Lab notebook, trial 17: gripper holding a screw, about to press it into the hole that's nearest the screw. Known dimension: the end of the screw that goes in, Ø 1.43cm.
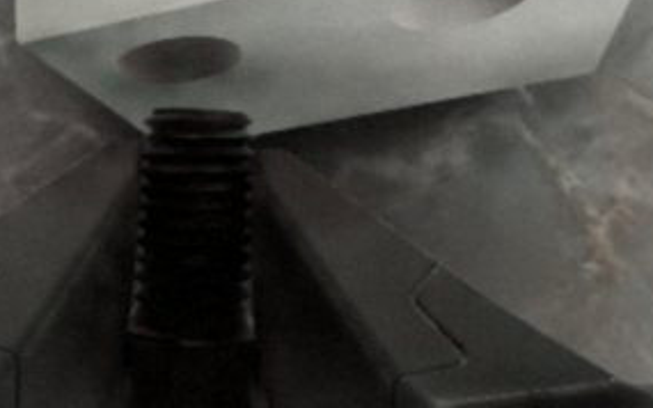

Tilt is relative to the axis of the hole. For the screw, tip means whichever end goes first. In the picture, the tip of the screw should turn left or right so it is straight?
left
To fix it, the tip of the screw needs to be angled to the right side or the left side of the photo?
It needs to be angled to the left side.
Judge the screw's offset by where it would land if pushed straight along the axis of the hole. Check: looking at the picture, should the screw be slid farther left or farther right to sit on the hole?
Farther left
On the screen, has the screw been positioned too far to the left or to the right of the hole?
It has been positioned too far to the right.
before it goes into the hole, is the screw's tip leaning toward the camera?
yes
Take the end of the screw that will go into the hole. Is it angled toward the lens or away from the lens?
Toward the lens
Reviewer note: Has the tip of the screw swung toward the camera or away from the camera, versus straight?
The tip has swung 13° toward the camera.
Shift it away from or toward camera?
Toward
